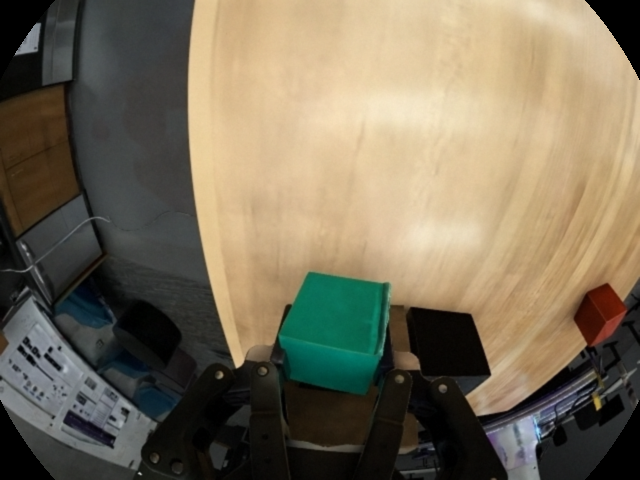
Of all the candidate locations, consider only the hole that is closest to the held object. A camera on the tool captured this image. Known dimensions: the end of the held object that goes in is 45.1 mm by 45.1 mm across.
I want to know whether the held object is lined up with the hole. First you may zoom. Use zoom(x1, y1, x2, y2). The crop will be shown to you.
zoom(260, 270, 420, 430)
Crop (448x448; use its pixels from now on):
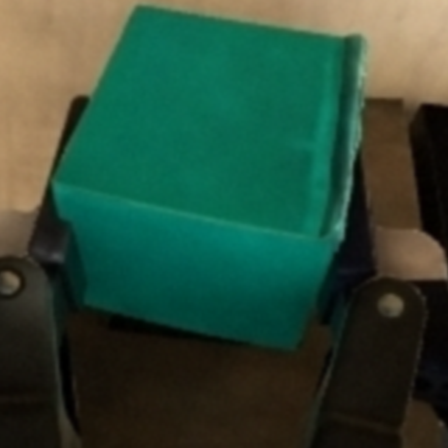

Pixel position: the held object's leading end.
[213, 239]

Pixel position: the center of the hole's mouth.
[210, 253]

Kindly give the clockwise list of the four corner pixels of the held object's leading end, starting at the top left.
[142, 141], [329, 175], [301, 353], [78, 303]

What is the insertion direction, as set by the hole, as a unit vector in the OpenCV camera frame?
[-0.01, 0.84, 0.54]

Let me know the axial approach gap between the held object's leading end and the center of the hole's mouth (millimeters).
21 mm

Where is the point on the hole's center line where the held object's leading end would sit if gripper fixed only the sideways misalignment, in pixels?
[215, 208]

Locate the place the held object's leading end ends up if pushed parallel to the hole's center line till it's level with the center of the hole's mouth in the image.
[208, 282]

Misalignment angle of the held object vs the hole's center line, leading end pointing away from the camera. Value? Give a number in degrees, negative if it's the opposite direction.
0

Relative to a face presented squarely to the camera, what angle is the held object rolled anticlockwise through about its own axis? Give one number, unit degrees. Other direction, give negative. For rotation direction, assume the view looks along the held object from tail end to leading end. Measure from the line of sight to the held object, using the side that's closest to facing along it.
-8

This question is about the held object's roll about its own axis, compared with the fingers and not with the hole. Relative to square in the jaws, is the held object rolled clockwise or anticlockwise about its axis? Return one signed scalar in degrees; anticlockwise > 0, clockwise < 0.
-10

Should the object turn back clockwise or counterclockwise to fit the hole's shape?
counterclockwise

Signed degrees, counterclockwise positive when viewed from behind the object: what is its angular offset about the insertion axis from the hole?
-8

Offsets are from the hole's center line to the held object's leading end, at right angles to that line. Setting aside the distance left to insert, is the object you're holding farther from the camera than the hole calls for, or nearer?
Nearer

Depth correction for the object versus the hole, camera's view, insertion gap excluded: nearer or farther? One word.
farther
